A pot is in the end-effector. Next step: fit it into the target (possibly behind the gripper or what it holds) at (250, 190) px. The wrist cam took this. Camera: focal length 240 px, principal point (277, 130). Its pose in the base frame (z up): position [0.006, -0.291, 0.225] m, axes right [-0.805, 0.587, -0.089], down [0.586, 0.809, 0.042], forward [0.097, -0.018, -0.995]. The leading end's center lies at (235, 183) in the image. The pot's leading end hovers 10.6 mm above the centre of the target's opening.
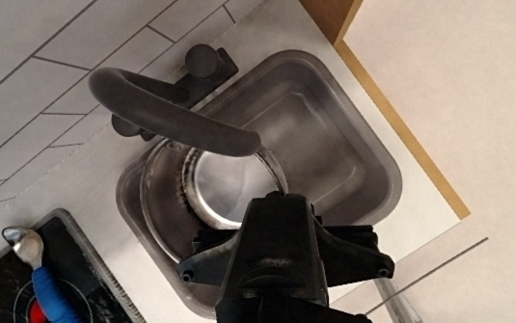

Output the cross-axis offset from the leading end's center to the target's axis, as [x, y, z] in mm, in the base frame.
[-3.1, 14.4, 0.0]
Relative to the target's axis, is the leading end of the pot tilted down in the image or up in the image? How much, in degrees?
10° up
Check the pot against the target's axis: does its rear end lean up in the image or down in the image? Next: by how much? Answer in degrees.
10° down
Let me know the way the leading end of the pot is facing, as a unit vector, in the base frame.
[-0.23, -0.05, -0.97]
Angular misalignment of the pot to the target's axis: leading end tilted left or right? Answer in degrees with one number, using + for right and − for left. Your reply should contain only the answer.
+9
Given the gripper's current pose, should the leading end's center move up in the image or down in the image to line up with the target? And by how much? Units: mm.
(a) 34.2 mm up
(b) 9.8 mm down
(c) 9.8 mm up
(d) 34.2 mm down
b
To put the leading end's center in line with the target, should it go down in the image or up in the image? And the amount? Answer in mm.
9.8 mm down
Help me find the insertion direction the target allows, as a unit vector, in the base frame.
[0.00, 0.00, -1.00]
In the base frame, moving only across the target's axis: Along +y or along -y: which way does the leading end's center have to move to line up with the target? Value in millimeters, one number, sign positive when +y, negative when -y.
+14.4
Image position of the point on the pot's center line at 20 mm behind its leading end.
(225, 193)
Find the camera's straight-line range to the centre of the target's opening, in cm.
23.2 cm
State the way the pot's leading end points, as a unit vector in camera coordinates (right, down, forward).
[0.24, -0.21, 0.95]
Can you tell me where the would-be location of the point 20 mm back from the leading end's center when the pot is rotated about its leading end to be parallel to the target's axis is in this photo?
(229, 189)
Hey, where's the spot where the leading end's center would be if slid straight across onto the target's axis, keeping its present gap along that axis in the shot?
(247, 194)
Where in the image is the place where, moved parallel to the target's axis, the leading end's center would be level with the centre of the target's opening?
(238, 180)
